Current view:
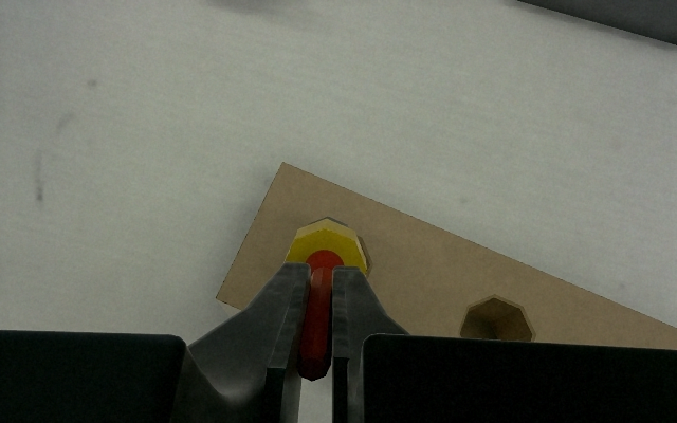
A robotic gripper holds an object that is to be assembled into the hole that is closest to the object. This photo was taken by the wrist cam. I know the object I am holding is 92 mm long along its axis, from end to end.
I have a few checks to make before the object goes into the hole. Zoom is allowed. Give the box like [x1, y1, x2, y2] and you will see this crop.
[170, 80, 480, 390]
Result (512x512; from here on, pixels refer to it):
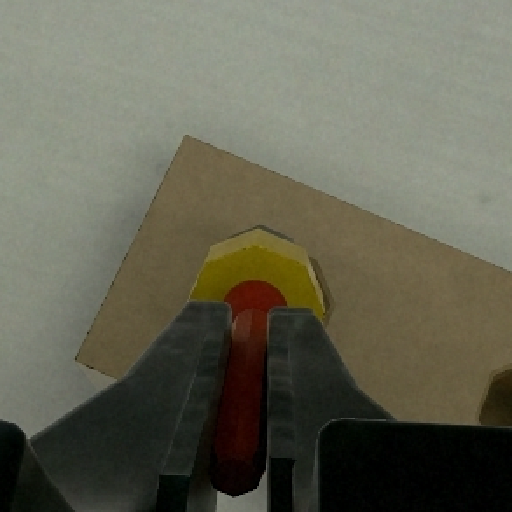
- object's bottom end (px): [259, 269]

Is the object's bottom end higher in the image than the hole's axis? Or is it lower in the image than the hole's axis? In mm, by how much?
0.2 mm higher
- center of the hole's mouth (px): [270, 303]
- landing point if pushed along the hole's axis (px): [254, 302]
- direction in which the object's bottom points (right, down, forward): [0.01, -0.19, 0.98]

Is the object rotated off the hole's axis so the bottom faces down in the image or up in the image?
up

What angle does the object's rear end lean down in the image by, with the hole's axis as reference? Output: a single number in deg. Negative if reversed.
+28

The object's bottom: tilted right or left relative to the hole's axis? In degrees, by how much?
4 degrees right

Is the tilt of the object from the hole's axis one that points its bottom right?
yes
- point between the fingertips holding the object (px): [250, 292]

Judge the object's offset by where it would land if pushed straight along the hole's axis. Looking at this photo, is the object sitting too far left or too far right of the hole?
It's sitting too far left.
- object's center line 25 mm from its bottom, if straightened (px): [265, 232]
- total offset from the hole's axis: 3.6 mm
